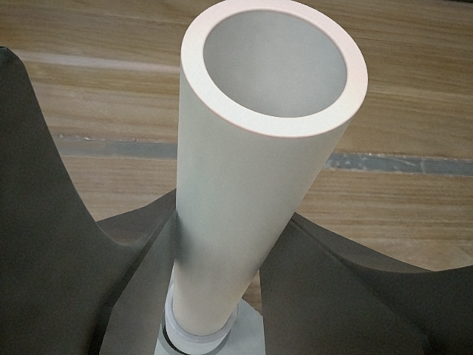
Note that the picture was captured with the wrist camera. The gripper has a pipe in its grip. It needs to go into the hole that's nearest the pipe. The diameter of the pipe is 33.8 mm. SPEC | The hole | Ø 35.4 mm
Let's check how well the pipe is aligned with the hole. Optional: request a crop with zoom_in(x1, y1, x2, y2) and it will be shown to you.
zoom_in(120, 205, 270, 355)
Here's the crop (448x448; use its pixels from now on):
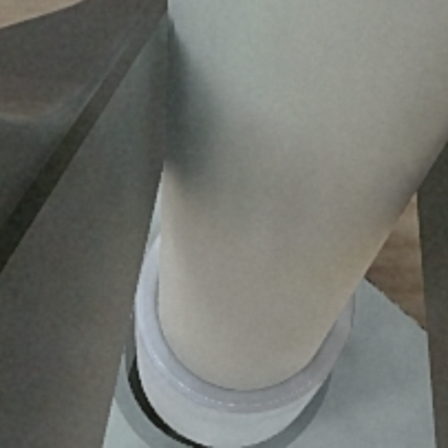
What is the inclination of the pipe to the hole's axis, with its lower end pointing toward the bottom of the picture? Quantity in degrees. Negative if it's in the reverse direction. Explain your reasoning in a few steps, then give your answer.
Lower end at (230, 349)
50 mm back along its center line: (249, 285)
If it were straight, that would be at (251, 272)
The difference has a component of 13.0 px toward the bottom of the picture
At about 6.77 px/mm, that's 13.0 / 6.77 = 1.9 mm
Its back end leans asin(1.9 / 50) = 2° that way, so its lower end points toward the top of the picture
Answer: -2
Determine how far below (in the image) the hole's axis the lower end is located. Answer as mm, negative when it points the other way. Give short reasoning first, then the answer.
Lower end at (230, 349), hole at (222, 347)
Gap along the axis ≈ 2.0 mm
Pushed straight in, it lands at (229, 352)
Its miss has a component of 4.2 px toward the bottom of the picture
Scale that way ≈ 5.62 px/mm
Offset = 4.2 / 5.62 = 0.7 mm
Answer: 0.7
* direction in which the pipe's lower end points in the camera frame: [-0.14, 0.49, 0.86]
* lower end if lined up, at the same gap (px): (222, 345)
